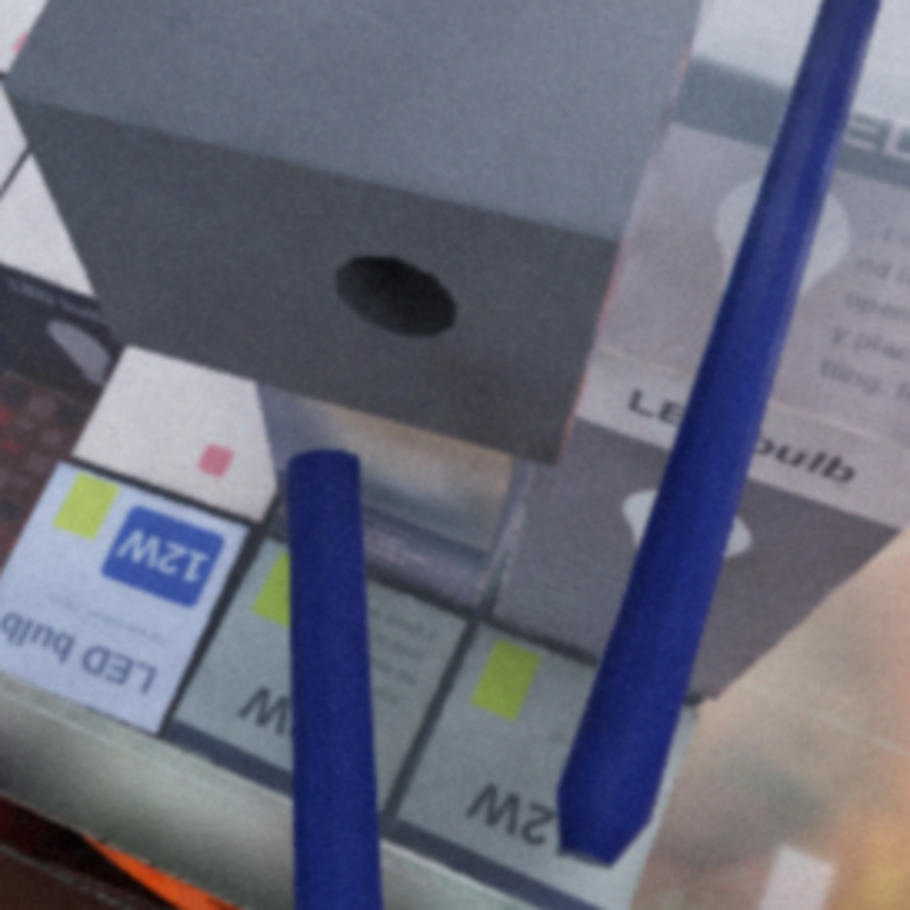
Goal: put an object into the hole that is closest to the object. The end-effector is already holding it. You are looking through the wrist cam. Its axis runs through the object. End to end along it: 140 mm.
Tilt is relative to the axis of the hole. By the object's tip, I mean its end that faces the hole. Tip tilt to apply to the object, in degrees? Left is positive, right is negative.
-22°
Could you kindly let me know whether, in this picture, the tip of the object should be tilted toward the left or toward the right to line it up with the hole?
The tip should be tilted toward the right.
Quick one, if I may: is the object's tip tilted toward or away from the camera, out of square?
Toward
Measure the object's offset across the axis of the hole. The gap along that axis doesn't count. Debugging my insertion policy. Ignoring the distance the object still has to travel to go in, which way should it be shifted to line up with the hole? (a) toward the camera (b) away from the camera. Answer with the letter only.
a
